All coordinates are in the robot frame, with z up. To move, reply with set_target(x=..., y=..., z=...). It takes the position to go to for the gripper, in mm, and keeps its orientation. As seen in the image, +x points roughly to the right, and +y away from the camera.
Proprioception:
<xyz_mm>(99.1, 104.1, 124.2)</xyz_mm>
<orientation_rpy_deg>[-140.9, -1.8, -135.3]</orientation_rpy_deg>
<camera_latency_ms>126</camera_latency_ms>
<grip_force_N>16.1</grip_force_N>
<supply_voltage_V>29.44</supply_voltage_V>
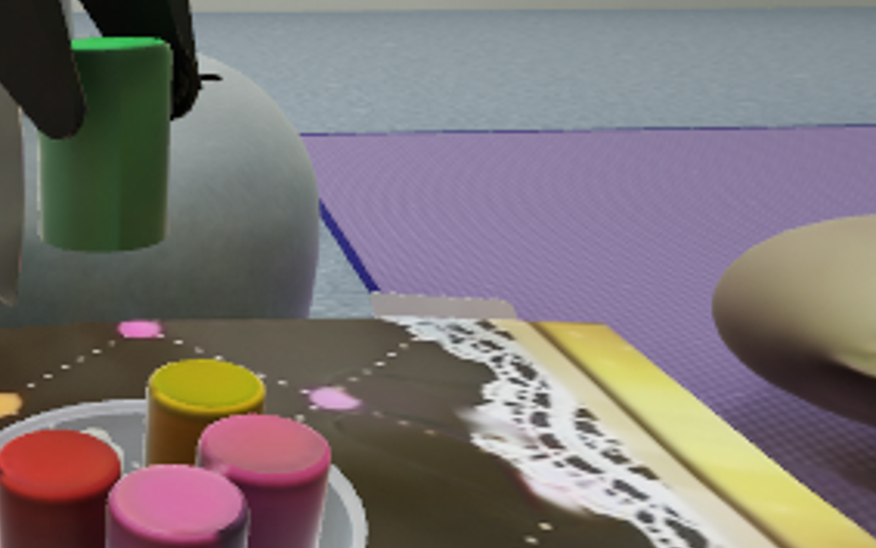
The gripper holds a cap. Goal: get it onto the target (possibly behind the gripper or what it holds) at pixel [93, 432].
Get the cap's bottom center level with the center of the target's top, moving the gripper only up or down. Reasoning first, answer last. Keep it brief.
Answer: Now at (99.1, 104.1, 124.2)
Move by (0.0, 0.0, -30.6)
x: 99.1 + 0.0 = 99.1
y: 104.1 + 0.0 = 104.1
z: 124.2 - 30.6 = 93.6
Answer: set_target(x=99.1, y=104.1, z=93.6)

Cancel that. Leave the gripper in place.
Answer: set_target(x=99.1, y=104.1, z=124.2)
